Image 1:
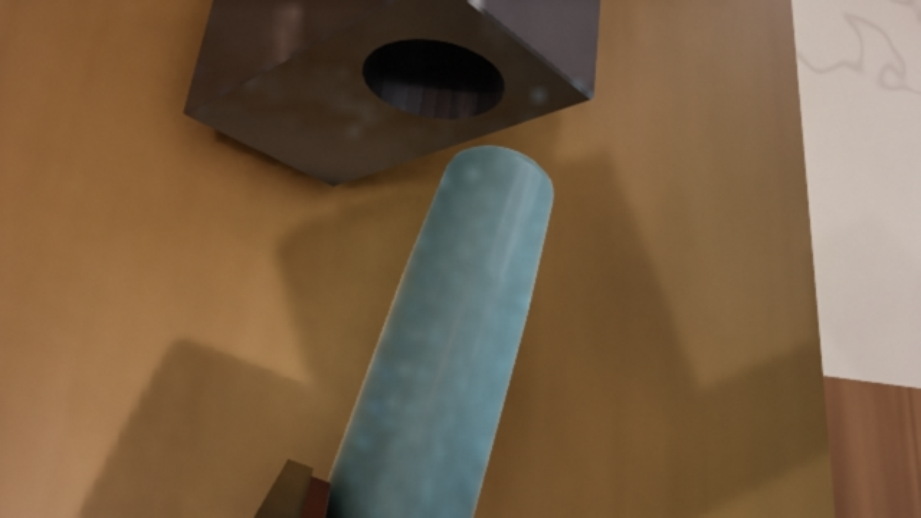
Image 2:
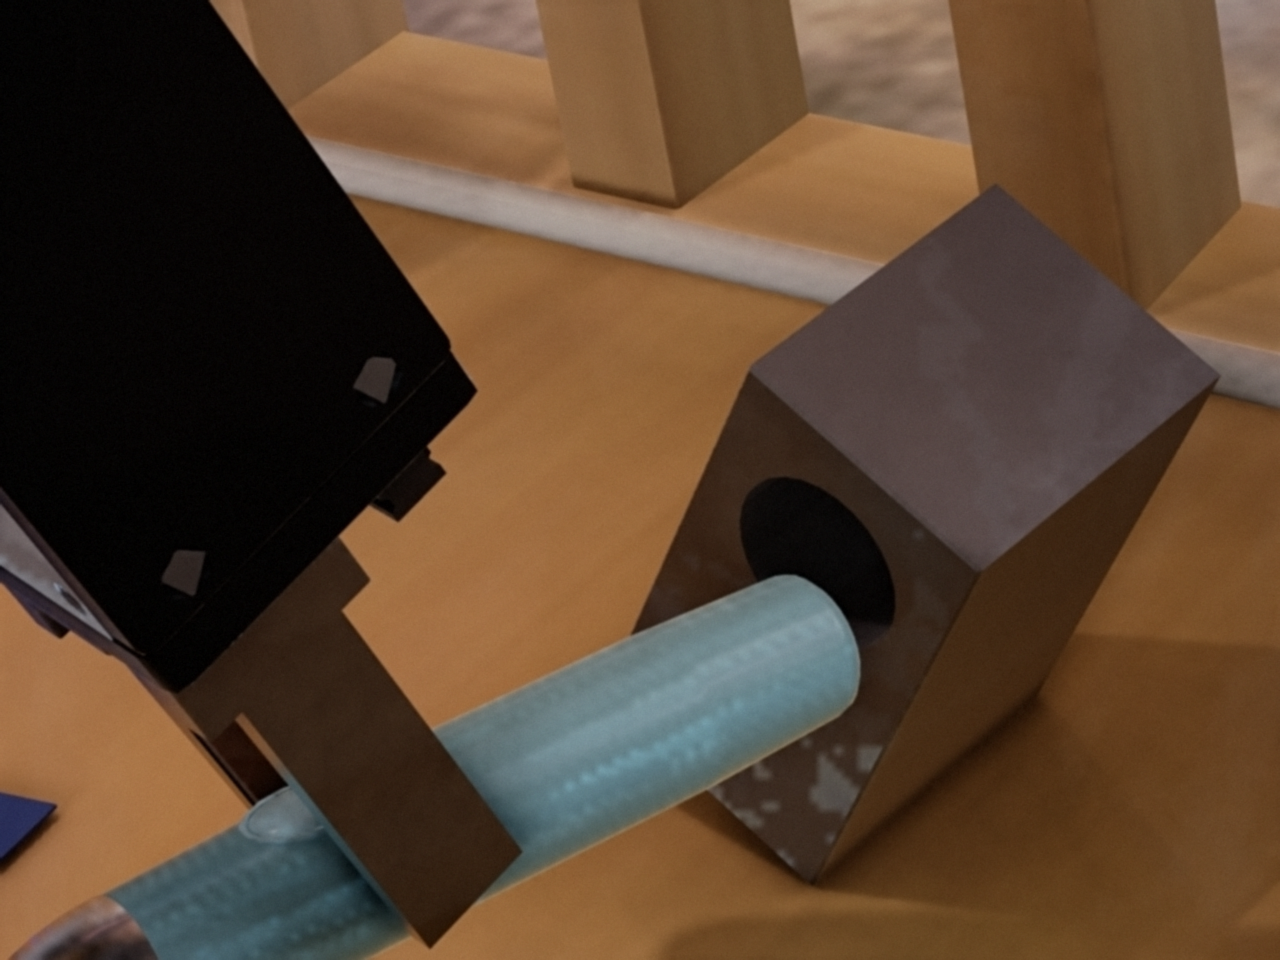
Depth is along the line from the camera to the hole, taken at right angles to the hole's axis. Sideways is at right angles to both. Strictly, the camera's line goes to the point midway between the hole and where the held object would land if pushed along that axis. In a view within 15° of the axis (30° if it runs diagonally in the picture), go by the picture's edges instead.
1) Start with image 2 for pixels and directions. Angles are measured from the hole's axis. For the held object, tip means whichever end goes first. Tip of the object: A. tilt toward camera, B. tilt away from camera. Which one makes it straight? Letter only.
B
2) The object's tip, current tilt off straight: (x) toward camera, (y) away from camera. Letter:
x
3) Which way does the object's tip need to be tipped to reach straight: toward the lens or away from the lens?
Away from the lens, by 5°.
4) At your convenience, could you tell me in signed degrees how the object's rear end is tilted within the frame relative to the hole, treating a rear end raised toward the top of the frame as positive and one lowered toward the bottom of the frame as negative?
+11°
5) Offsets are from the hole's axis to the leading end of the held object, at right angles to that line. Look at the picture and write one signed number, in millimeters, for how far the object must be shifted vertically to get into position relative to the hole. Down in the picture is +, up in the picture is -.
-8 mm
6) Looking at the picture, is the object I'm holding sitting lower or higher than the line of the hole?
lower
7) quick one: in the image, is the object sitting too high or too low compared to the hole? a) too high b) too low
b
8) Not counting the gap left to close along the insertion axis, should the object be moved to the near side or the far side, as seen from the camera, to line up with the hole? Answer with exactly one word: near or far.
far
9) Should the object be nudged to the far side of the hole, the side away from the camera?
Yes
